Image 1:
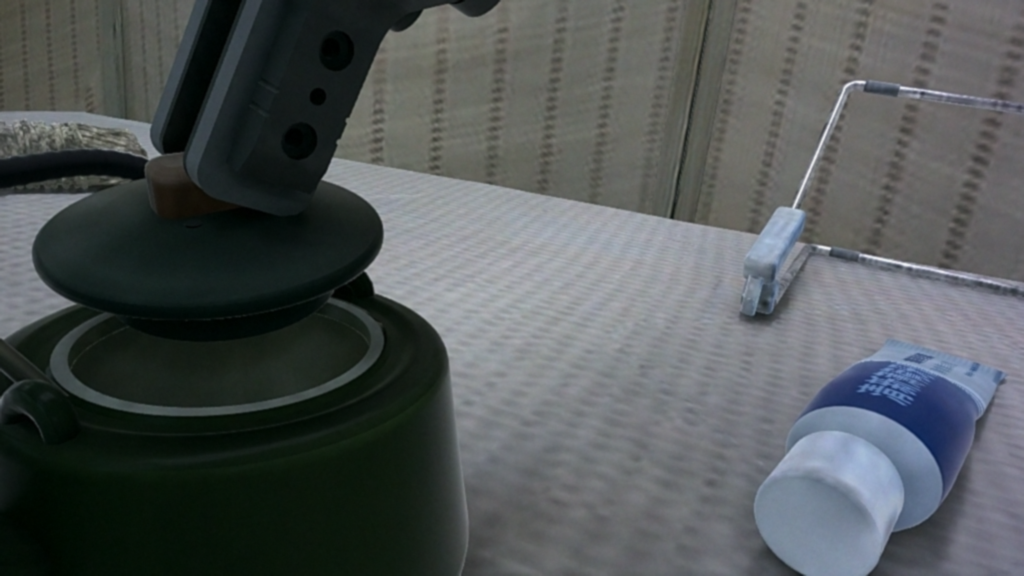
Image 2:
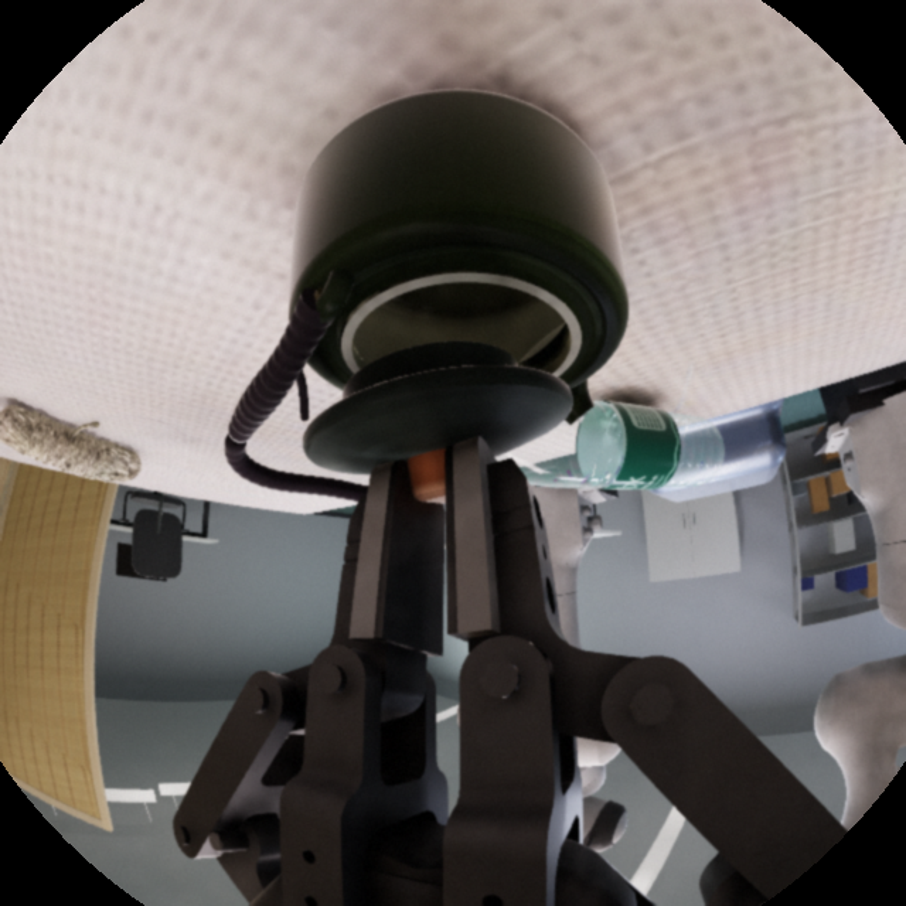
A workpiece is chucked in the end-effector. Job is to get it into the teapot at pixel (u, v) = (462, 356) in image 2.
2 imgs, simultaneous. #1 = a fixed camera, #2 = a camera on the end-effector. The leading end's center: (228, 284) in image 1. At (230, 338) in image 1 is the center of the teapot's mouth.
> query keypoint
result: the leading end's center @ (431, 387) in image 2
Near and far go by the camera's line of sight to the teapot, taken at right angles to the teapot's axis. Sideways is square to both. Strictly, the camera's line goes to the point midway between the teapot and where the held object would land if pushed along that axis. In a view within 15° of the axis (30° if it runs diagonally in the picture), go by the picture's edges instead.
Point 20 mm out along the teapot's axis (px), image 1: (225, 239)
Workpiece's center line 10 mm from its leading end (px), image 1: (223, 239)
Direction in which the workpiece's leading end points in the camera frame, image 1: [-0.09, 0.87, 0.48]
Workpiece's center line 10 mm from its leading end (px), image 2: (438, 426)
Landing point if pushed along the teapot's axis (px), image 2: (431, 357)
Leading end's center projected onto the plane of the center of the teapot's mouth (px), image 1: (230, 323)
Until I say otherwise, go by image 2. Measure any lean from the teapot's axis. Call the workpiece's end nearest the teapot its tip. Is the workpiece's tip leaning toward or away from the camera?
It's leaning toward the camera.
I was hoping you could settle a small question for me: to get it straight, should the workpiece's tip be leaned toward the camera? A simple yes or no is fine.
No
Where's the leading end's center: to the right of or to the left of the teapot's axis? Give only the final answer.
Left
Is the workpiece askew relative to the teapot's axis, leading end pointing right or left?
Left
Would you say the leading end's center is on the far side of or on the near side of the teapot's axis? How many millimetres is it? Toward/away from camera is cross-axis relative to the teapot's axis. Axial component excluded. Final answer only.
0.0 mm
